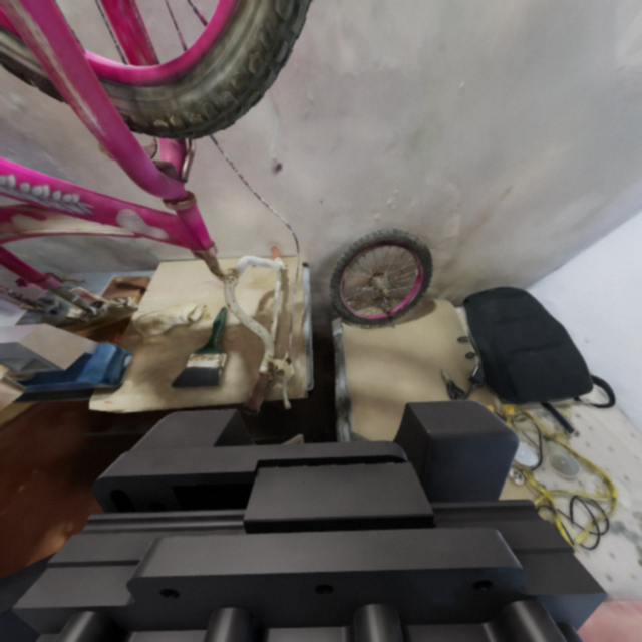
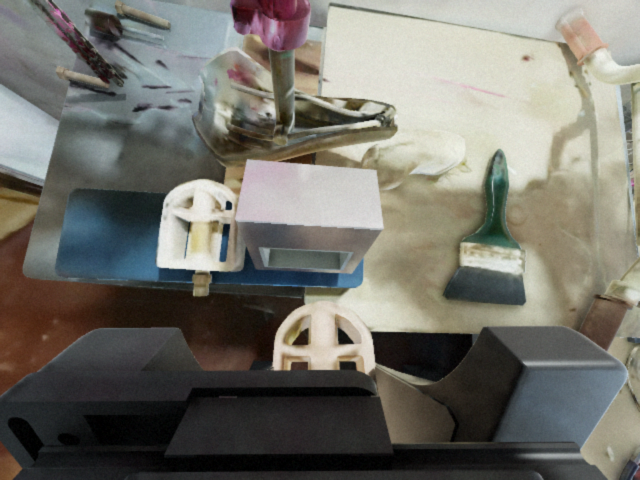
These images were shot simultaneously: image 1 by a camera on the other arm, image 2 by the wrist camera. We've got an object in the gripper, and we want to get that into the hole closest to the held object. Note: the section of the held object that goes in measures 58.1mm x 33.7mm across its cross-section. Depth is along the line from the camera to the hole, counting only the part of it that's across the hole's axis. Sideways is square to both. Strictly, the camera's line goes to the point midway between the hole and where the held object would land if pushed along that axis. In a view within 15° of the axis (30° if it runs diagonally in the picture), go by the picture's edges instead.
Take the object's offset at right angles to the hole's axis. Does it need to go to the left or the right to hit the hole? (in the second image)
left

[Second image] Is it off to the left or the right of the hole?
right

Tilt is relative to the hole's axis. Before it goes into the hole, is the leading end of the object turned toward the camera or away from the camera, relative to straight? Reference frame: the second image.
away
